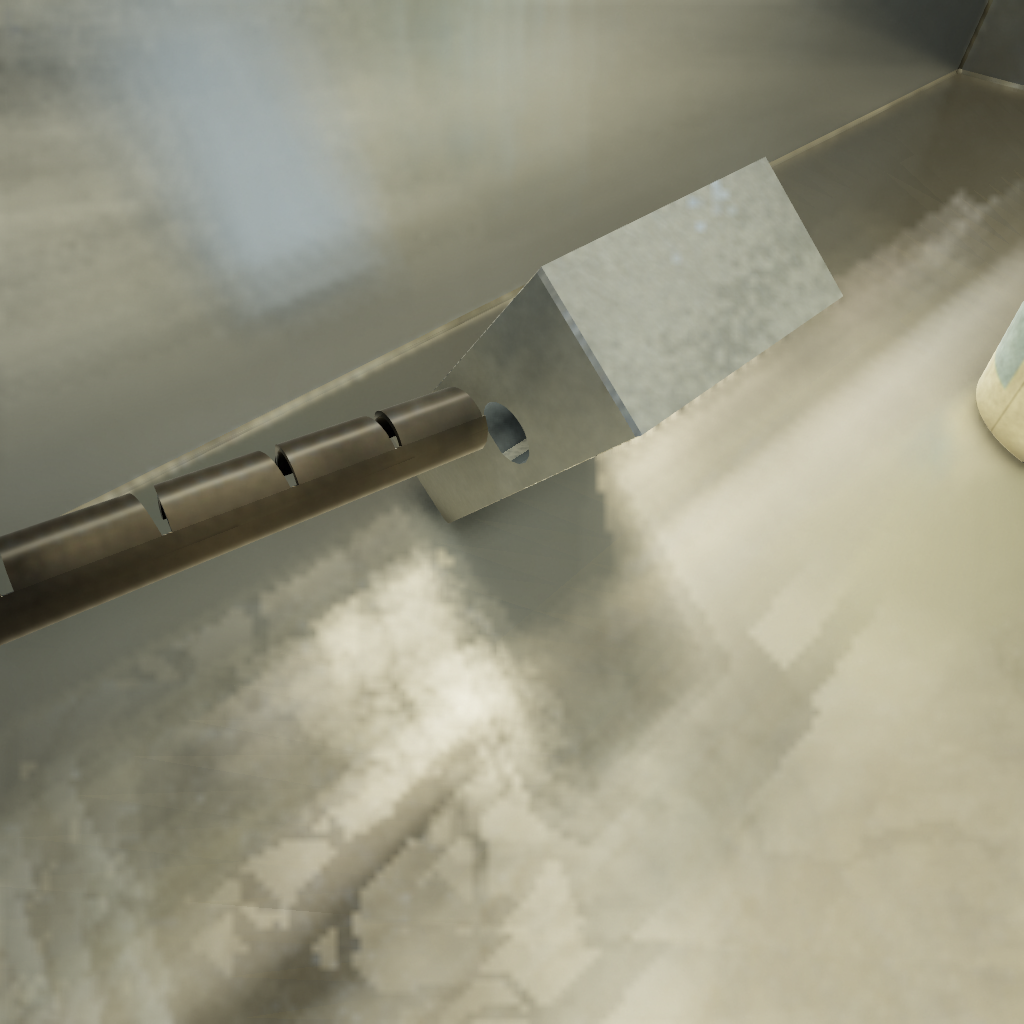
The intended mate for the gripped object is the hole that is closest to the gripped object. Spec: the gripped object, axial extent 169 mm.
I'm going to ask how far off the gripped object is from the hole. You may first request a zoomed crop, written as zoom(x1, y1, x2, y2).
zoom(240, 250, 640, 650)
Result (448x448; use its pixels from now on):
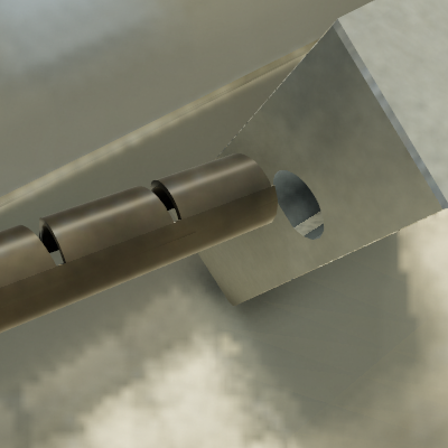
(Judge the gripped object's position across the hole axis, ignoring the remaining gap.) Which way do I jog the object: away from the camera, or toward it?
away
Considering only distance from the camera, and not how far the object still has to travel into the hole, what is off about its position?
It is too close to the camera
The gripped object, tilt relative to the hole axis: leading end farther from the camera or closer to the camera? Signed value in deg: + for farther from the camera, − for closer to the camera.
8
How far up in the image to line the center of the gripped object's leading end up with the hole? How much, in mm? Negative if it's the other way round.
-5.4
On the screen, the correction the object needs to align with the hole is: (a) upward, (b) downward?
(b) downward
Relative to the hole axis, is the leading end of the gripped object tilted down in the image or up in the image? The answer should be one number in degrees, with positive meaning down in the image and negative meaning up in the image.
8
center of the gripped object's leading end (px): (254, 188)
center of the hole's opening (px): (298, 205)
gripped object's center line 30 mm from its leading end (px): (53, 262)
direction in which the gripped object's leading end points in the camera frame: [0.75, -0.37, 0.54]
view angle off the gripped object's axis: 58°
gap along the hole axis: 7.3 mm
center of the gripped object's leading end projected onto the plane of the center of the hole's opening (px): (294, 165)
